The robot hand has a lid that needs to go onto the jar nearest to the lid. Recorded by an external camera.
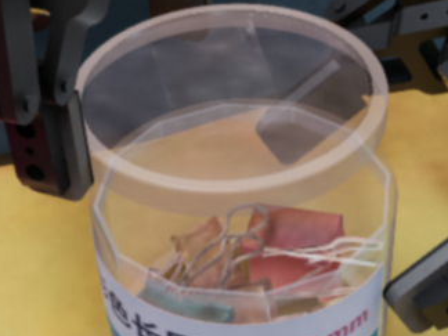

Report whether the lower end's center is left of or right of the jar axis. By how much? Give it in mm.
3.4 mm left

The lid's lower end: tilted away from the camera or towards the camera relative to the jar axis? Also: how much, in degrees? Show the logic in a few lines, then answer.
Lower end at (226, 111)
10 mm back along its center line: (224, 85)
If it were straight, that would be at (224, 85)
The difference has a component of 0.2 px towards the camera
At about 1.85 px/mm, that's 0.2 / 1.85 = 0.1 mm
Its top leans asin(0.1 / 10) = 1° that way, so its lower end points away from the camera
Answer: 1° away

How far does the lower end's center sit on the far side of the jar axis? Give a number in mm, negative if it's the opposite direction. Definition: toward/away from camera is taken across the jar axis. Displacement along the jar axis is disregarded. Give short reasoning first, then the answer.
Lower end at (226, 111), jar at (241, 190)
Gap along the axis ≈ 12.7 mm
Pushed straight on, it lands at (227, 143)
Its miss has a component of 47.3 px away from the camera
Scale that way ≈ 1.99 px/mm
Offset = 47.3 / 1.99 = 23.8 mm
Answer: 23.8
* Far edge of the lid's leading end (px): (222, 27)
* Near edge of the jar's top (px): (246, 295)
